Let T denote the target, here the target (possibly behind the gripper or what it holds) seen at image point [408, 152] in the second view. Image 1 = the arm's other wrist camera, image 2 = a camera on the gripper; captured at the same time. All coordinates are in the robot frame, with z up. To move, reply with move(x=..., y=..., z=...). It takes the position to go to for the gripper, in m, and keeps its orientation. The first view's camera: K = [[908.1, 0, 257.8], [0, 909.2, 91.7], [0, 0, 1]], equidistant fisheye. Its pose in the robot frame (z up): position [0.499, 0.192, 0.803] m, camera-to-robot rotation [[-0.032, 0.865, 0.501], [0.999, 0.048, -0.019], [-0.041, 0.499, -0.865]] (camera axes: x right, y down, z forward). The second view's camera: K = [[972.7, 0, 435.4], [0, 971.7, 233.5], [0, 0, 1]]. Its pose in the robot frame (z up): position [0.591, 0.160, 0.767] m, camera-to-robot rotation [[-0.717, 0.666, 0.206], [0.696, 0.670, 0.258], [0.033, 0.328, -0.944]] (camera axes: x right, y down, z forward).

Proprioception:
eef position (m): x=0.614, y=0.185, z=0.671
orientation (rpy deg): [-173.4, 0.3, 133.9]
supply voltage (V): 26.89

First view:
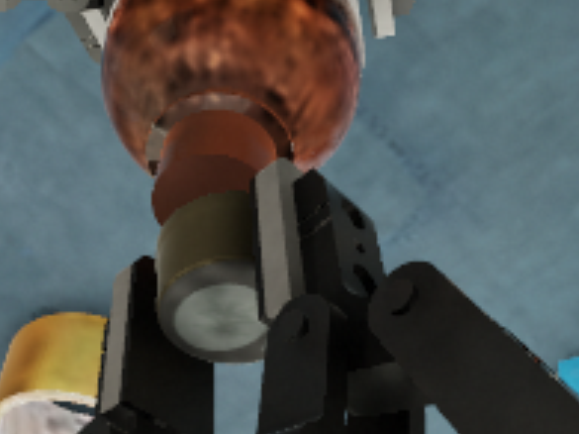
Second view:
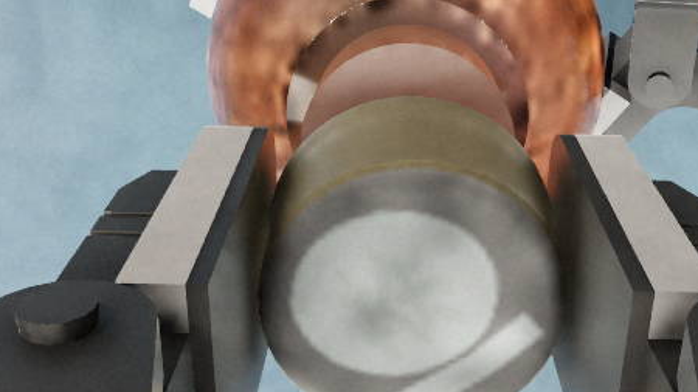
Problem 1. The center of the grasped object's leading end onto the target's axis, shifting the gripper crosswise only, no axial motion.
move(x=0.609, y=0.180, z=0.671)
